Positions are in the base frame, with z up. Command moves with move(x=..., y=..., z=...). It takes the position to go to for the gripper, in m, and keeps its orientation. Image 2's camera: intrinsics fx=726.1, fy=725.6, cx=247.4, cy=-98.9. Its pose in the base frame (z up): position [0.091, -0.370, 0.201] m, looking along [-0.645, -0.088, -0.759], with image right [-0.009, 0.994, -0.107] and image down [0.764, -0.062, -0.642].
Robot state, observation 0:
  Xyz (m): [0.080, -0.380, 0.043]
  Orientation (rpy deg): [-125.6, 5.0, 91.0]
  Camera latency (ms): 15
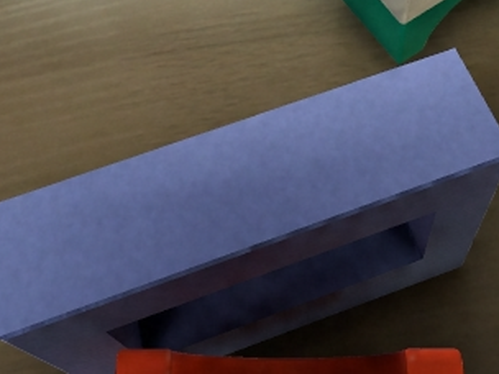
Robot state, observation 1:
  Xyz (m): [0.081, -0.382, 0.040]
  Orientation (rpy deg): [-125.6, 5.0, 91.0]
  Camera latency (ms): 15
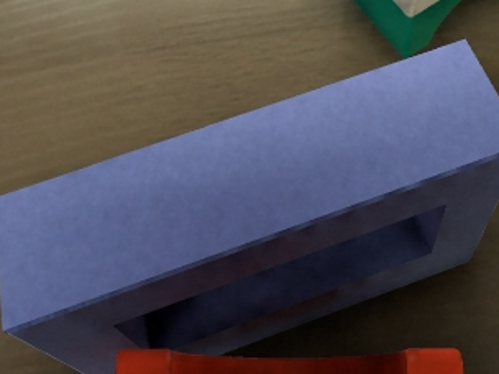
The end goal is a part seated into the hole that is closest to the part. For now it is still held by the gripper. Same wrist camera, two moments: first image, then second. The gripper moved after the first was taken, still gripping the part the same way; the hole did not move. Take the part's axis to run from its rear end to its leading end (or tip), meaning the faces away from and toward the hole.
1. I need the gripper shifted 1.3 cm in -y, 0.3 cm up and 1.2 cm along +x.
move(x=0.093, y=-0.395, z=0.043)
